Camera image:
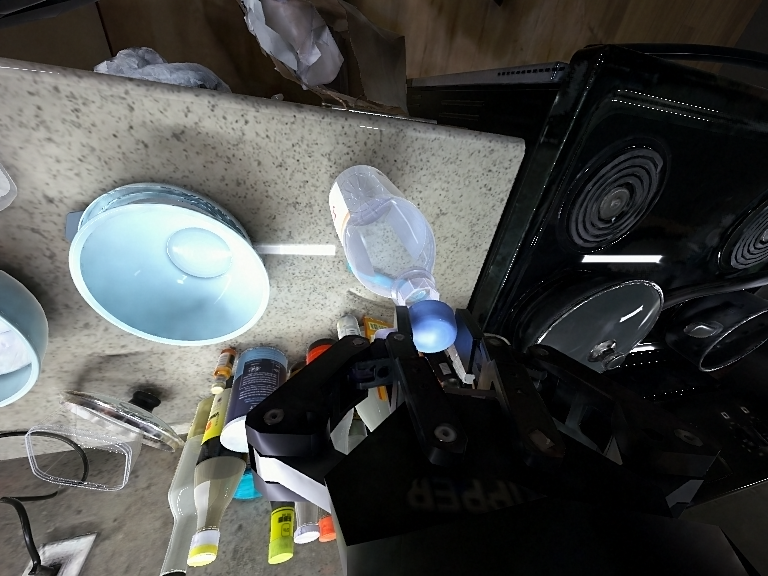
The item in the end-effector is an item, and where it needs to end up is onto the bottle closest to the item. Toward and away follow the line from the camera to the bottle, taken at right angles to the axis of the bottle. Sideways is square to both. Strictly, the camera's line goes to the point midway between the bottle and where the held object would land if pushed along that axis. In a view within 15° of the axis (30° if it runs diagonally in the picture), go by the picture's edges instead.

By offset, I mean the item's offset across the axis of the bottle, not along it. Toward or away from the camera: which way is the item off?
Away from the camera
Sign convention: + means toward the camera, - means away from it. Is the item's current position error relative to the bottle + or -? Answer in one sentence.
The error is -.
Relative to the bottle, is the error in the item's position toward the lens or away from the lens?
Away from the lens
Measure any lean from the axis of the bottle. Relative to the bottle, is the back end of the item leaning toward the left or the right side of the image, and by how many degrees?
Toward the left side, 14.1 degrees
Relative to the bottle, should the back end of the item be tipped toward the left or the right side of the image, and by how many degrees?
Toward the right side, 14.1 degrees
